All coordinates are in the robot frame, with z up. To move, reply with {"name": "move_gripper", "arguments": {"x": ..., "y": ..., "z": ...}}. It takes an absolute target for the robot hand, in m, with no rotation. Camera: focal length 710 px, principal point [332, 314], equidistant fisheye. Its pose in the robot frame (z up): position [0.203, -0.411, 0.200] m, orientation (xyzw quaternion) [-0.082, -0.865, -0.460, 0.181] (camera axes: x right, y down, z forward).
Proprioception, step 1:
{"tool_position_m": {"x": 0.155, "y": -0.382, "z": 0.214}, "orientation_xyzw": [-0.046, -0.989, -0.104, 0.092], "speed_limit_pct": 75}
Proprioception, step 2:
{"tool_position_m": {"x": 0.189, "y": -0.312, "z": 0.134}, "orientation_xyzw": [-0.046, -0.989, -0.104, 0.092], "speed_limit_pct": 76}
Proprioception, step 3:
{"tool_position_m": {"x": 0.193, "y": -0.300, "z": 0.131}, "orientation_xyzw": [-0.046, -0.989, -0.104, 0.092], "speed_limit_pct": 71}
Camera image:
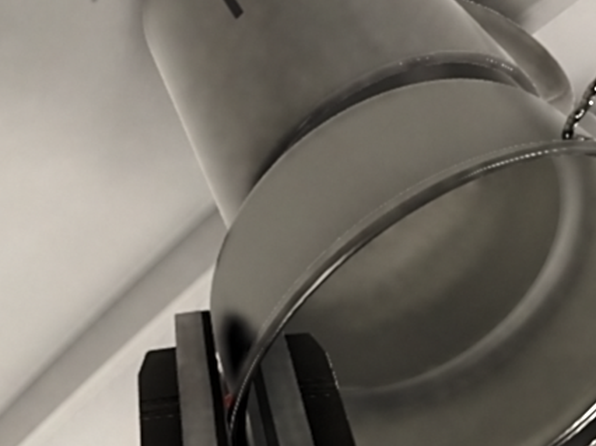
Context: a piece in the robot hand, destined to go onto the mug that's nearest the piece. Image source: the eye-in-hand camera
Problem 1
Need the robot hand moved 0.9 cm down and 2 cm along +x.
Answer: {"name": "move_gripper", "arguments": {"x": 0.213, "y": -0.300, "z": 0.122}}
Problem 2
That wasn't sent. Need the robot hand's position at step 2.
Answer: {"x": 0.189, "y": -0.312, "z": 0.134}
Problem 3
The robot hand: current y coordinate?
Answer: -0.300
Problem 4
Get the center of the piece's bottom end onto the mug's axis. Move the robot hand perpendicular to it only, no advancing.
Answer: {"name": "move_gripper", "arguments": {"x": 0.185, "y": -0.298, "z": 0.131}}
